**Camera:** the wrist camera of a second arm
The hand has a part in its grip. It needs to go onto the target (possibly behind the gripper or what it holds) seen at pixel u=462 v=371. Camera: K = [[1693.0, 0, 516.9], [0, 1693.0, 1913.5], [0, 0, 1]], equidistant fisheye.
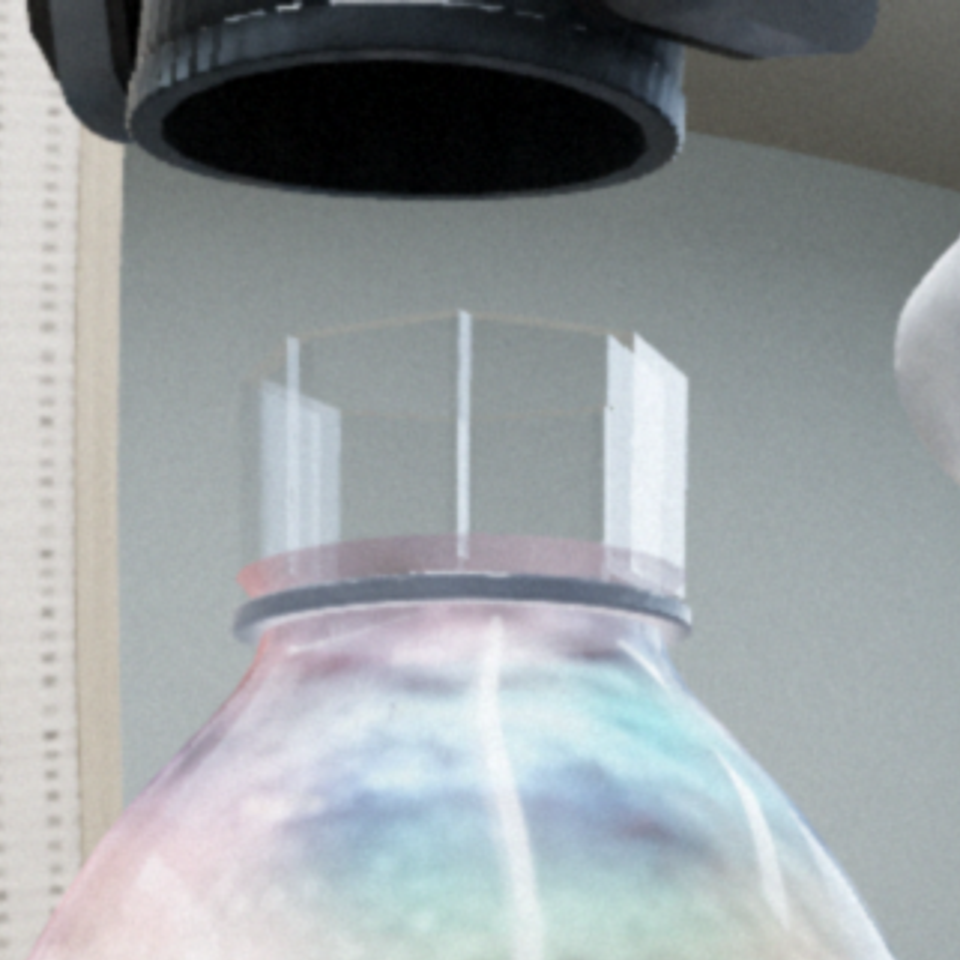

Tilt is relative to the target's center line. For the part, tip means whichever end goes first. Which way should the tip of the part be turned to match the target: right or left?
Right
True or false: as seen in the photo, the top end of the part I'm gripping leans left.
False
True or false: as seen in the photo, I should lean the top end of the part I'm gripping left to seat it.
True
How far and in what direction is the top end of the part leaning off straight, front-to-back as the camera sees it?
6° toward the camera
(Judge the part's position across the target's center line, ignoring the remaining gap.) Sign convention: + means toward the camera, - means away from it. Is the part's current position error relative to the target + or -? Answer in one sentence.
The error is +.
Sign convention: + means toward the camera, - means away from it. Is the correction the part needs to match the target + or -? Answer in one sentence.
The correction is -.
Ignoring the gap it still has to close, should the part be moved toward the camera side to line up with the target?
No
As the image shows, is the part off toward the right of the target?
No
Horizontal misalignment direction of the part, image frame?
left
